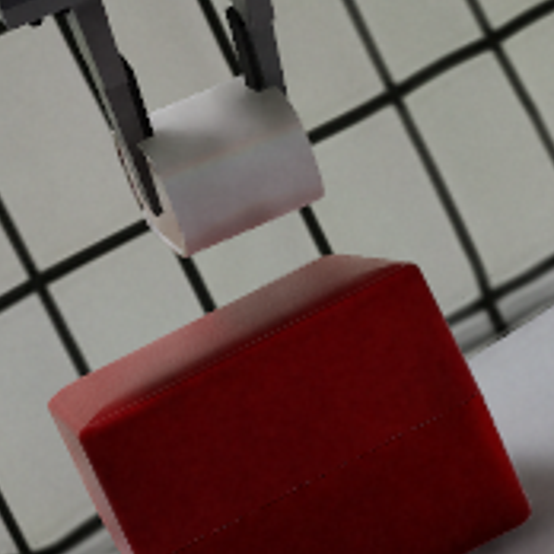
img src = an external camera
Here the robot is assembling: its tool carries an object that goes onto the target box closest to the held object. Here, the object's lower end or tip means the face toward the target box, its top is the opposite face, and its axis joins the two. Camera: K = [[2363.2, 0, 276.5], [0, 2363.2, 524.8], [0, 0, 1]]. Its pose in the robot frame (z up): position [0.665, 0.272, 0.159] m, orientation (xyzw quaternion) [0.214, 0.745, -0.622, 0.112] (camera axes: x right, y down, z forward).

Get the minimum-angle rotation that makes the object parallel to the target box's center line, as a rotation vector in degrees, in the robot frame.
[9, 4, 0]
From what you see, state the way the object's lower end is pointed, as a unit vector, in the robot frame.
[0.06, -0.16, -0.98]
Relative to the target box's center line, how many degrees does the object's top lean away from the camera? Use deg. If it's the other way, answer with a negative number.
-8.9
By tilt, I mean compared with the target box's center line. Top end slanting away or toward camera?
toward
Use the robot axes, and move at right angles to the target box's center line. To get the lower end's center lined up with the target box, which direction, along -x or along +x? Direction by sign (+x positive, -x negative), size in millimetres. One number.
21.0
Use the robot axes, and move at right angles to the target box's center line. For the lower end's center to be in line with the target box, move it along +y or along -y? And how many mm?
Unclear from this view: probably between 1.0 mm -y and 22.0 mm +y. I'd look again from closer, or from another side.
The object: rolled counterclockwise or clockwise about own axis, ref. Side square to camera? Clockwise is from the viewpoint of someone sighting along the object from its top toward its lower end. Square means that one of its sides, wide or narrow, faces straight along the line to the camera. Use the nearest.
counterclockwise
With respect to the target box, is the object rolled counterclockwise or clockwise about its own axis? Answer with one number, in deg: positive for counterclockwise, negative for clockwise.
0.3
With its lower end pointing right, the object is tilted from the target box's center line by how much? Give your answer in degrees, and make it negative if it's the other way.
-4.8
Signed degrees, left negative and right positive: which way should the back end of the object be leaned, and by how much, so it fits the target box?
-4.8°
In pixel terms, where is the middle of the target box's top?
[214, 325]
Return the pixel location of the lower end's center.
[237, 220]
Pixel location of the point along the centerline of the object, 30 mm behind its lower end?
[200, 123]
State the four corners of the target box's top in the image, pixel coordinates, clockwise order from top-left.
[66, 381], [316, 255], [380, 263], [97, 407]
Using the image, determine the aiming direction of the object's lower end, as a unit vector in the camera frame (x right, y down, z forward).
[0.34, 0.87, 0.35]
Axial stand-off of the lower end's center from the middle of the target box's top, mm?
22.5 mm
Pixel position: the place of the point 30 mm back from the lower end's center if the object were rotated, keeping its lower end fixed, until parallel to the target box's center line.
[191, 125]
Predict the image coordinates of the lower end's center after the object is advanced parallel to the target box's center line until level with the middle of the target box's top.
[270, 290]
